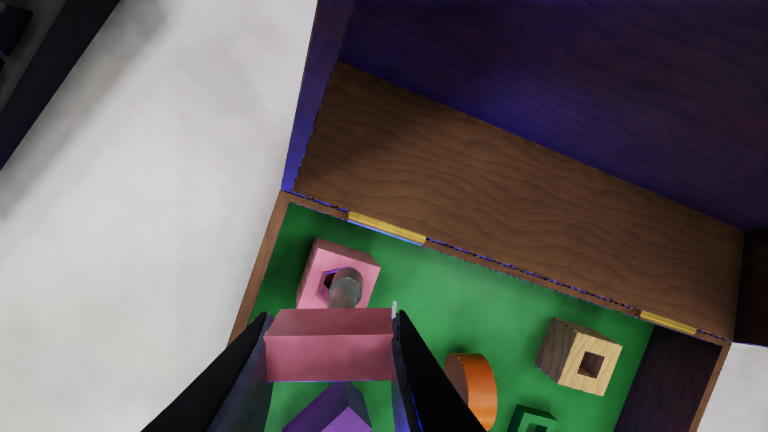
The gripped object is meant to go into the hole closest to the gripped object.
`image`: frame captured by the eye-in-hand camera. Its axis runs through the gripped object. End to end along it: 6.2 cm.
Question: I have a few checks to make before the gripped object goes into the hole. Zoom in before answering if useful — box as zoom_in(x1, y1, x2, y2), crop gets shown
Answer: zoom_in(300, 230, 400, 330)
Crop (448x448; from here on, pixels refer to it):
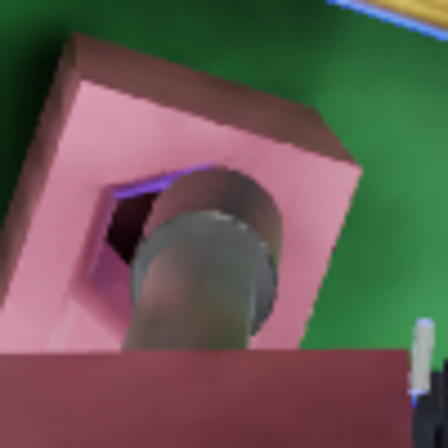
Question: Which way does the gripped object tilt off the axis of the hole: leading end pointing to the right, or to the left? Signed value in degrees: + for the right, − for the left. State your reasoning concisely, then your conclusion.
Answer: Leading end at (215, 231)
30 mm back along its center line: (184, 358)
If it were straight, that would be at (263, 349)
The difference has a component of 77.3 px to the left
At about 14.8 px/mm, that's 77.3 / 14.8 = 5.2 mm
Its tail end leans asin(5.2 / 30) = 10° that way, so its leading end points to the right
Answer: 10
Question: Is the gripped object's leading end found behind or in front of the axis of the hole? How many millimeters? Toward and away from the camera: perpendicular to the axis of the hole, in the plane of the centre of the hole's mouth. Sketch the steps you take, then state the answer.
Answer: Leading end at (215, 231), hole at (175, 265)
Gap along the axis ≈ 6.0 mm
Pushed straight in, it lands at (208, 213)
Its miss has a component of 36.7 px toward the viewer
Scale that way ≈ 11.1 px/mm
Offset = 36.7 / 11.1 = 3.3 mm
Answer: in front, 3.3 mm
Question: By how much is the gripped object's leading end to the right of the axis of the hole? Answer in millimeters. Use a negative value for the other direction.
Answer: 4.2
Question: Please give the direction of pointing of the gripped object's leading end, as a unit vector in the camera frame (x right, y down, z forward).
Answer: [-0.01, -0.13, 0.99]
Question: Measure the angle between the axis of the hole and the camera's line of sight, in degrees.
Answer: 17°
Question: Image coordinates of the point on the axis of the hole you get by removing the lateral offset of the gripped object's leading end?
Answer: (181, 285)
